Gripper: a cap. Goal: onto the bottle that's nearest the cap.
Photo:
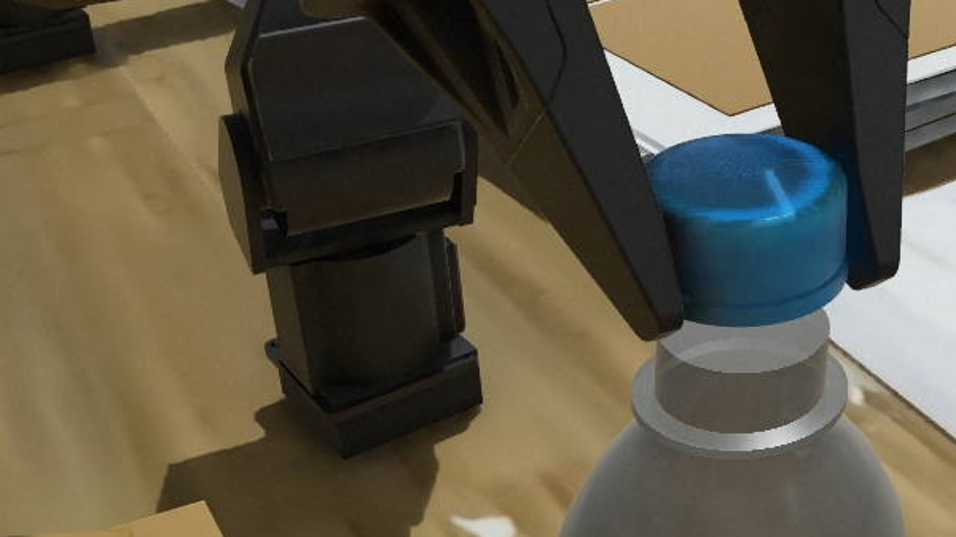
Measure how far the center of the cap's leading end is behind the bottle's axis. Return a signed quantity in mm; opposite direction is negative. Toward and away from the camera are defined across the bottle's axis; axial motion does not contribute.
2.4

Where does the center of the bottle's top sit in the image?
[743, 324]

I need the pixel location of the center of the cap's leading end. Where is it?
[740, 270]

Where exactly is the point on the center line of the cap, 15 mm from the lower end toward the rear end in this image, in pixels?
[738, 181]

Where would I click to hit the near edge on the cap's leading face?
[740, 327]

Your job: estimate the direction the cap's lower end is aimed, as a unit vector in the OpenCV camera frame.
[0.04, 0.88, 0.47]

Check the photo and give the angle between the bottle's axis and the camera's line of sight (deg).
58 degrees

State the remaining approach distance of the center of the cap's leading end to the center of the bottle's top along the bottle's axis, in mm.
8.0 mm

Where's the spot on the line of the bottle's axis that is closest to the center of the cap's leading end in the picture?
[742, 278]

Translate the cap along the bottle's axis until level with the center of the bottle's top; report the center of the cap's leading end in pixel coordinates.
[740, 316]

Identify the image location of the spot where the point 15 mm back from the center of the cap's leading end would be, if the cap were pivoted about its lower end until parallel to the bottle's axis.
[739, 181]
